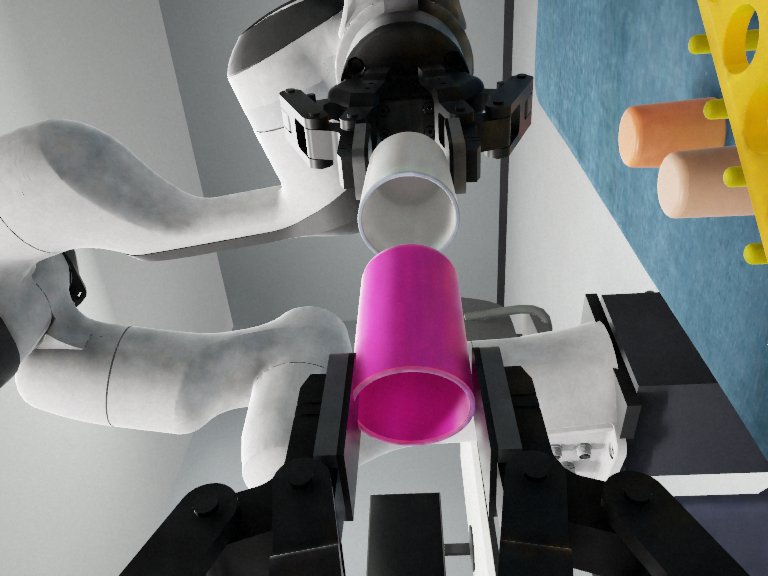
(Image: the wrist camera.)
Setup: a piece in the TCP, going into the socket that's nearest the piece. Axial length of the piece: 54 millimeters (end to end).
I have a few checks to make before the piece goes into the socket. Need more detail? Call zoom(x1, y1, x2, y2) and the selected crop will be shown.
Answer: zoom(220, 110, 560, 450)
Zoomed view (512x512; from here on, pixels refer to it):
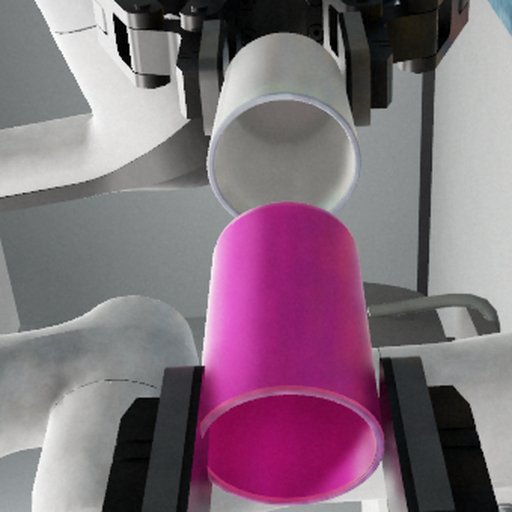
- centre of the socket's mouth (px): [284, 166]
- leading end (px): [285, 248]
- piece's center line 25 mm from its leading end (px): [288, 335]
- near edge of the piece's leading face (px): [283, 196]
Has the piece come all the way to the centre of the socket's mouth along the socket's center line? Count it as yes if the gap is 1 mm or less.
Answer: no
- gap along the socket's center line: 31.4 mm
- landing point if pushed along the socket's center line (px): [282, 180]
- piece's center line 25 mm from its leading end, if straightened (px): [288, 315]
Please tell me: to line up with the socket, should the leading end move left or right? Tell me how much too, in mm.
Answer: 0.5 mm right
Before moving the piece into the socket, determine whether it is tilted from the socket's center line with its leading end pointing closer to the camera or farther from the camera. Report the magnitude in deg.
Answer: 11.4 degrees closer
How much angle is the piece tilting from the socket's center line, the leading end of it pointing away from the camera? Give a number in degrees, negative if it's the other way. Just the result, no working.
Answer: -11.4
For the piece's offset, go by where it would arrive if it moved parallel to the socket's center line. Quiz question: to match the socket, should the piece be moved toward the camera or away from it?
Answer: Toward it
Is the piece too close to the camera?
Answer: No.
